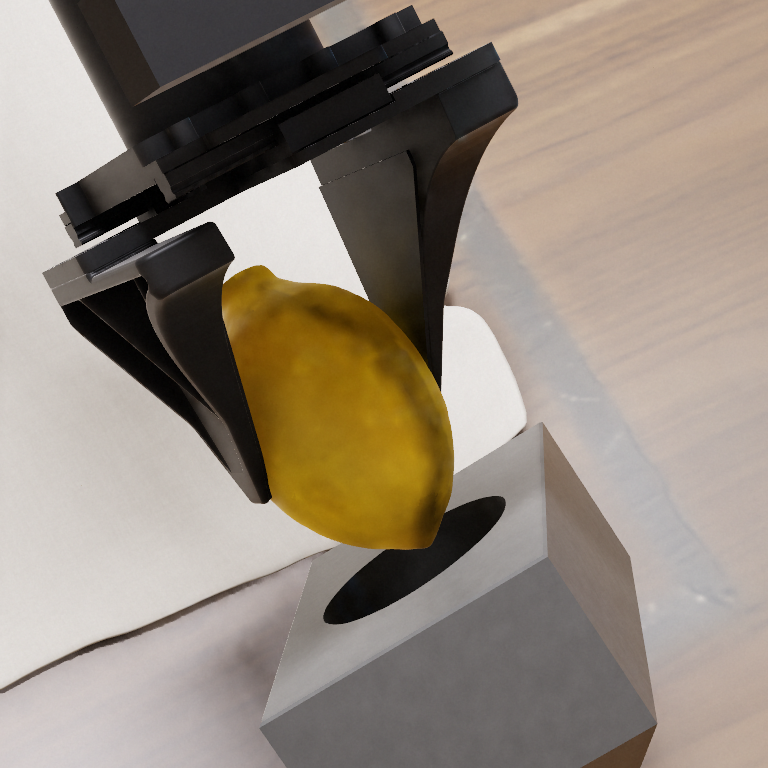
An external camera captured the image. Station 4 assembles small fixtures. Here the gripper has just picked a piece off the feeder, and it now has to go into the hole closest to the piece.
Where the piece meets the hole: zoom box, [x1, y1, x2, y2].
[180, 240, 650, 710]
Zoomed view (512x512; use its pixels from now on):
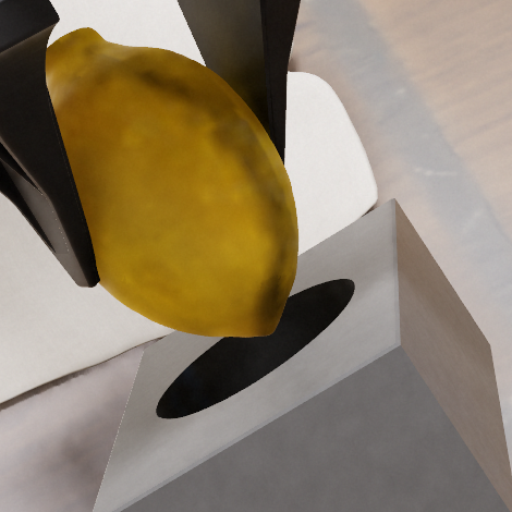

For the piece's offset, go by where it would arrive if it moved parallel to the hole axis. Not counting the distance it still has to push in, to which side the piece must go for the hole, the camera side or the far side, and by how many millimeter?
To the far side, 9 mm.

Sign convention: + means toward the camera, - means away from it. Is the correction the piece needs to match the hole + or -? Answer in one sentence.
The correction is -.
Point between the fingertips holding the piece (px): [186, 228]

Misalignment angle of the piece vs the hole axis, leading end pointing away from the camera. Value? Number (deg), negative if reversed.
-24

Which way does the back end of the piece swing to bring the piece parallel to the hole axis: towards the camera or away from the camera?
Towards
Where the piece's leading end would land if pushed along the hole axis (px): [277, 342]
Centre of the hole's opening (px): [254, 347]
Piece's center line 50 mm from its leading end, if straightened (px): [163, 171]
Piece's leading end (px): [271, 333]
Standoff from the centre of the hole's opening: 3 mm

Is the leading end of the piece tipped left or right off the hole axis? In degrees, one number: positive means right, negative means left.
1
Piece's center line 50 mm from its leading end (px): [161, 178]
